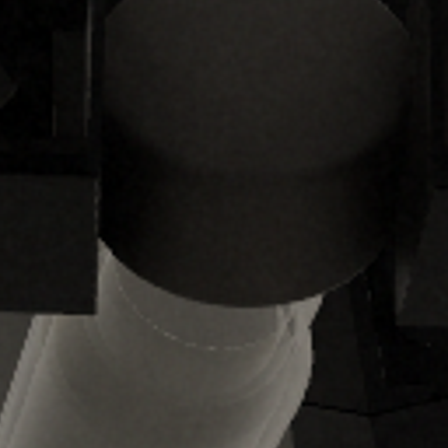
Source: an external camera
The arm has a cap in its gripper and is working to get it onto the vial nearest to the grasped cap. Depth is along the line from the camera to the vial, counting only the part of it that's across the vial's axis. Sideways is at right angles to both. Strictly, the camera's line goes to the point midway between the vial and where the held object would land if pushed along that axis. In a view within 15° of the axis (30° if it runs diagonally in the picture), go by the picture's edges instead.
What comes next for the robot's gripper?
Swing the cap's upper end 14° to the right and 9° nearer to the camera, pivoting on its lower end. Move the cap 2.0 mm further from the camera. Then slide it straight on.
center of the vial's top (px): (217, 246)
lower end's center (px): (242, 196)
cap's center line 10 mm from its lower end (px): (251, 84)
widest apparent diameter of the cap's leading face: 314 px
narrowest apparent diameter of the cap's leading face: 225 px
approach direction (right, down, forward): [-0.19, 0.45, 0.87]
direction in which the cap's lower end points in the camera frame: [-0.02, 0.66, 0.75]
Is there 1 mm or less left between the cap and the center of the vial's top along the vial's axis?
no
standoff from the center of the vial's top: 10.3 mm
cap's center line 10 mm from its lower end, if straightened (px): (279, 116)
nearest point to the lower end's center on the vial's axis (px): (251, 171)
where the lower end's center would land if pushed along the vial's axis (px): (208, 270)
